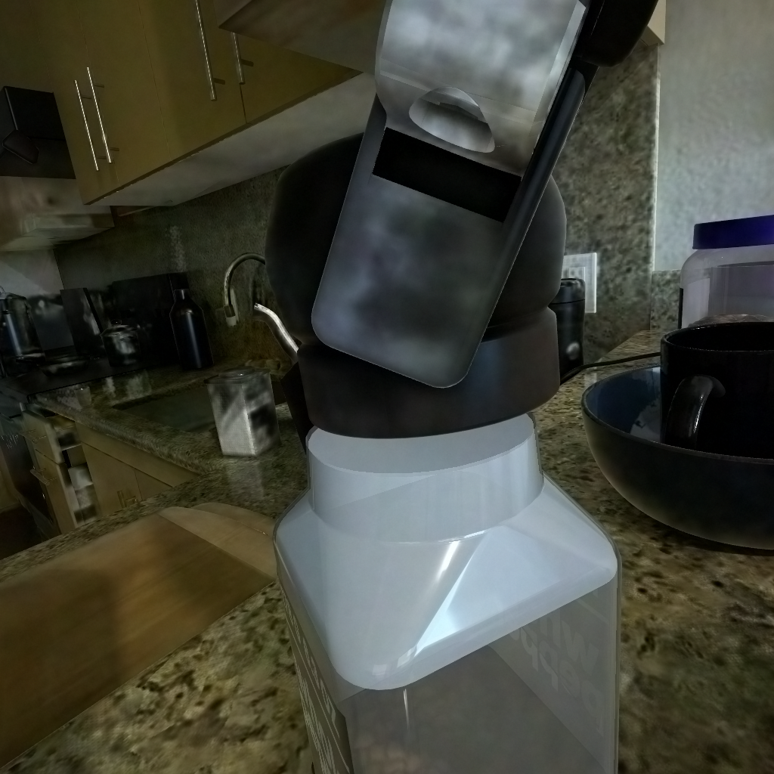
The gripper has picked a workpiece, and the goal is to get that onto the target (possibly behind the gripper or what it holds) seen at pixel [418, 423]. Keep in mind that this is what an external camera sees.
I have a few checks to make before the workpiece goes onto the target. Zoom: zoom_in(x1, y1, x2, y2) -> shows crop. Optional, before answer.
zoom_in(210, 250, 670, 710)
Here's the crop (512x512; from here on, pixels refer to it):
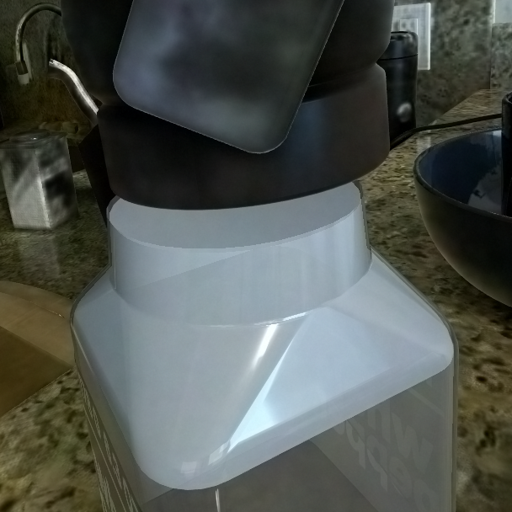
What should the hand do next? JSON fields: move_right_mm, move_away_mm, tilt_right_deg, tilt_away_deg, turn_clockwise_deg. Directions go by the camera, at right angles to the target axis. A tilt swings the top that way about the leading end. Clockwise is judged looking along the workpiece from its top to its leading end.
{"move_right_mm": -2.9, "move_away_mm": -4.9, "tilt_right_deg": 3, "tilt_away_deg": -1, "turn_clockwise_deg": 0}
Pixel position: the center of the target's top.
[231, 192]
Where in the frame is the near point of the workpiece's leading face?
[253, 209]
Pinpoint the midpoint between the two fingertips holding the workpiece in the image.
[223, 104]
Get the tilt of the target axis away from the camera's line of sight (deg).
70
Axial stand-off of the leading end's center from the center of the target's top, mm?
3.6 mm
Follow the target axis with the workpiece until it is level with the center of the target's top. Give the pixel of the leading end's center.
[247, 182]
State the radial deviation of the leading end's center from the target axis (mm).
5.7
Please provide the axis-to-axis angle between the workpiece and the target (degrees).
3
